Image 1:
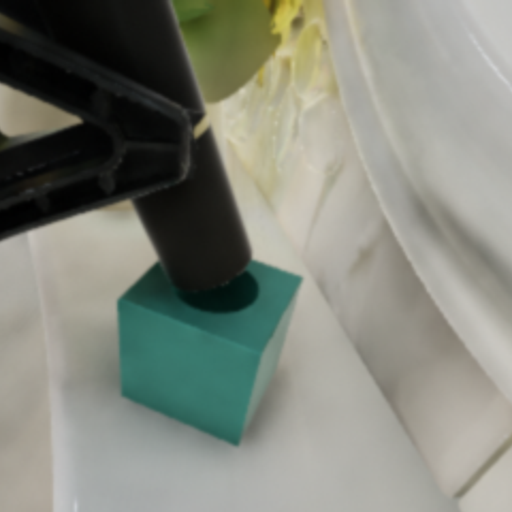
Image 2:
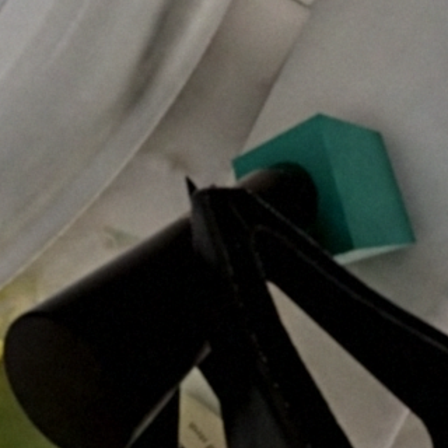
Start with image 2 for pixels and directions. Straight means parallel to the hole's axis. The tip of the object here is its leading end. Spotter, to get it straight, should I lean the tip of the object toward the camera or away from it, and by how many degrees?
Toward the camera, 16°
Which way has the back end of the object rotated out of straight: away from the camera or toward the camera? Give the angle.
Toward the camera, 16°
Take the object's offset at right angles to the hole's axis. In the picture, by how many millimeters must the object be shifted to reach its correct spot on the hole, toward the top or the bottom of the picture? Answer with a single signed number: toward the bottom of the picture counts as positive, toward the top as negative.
-1.9 mm
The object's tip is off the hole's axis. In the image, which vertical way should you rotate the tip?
Down
